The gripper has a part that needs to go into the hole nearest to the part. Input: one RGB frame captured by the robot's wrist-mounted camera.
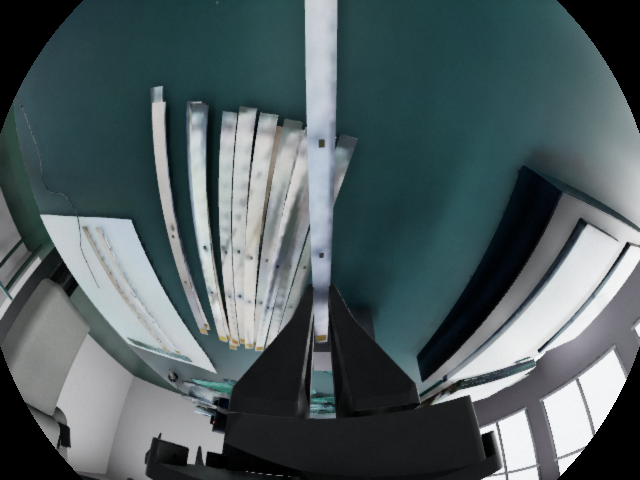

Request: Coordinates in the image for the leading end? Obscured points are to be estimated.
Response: (321, 341)

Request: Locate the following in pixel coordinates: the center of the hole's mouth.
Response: (326, 344)

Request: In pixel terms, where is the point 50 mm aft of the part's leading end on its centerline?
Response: (321, 306)

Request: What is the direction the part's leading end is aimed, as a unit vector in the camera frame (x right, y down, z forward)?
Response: [0.00, 0.76, 0.65]

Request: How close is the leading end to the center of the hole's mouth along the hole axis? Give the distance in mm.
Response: 3.8 mm

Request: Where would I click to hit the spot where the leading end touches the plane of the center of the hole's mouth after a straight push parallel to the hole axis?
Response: (321, 344)

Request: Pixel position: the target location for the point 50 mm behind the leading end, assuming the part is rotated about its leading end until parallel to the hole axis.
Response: (321, 302)

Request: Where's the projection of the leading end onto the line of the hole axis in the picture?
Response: (326, 341)

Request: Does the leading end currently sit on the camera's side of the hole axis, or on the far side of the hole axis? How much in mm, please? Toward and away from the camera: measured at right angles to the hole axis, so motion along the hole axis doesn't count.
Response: Far side, 0.1 mm

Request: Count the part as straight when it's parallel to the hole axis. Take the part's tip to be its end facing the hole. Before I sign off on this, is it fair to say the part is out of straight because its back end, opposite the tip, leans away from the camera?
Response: No

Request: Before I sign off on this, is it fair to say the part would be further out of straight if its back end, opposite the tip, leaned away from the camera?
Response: No

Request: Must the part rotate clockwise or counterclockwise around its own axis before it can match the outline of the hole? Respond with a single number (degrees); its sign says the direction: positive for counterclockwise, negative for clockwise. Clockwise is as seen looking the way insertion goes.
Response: -9

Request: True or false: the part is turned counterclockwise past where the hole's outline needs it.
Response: True

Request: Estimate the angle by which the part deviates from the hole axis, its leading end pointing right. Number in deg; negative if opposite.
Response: 0

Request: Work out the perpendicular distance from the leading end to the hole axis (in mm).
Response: 3.8 mm
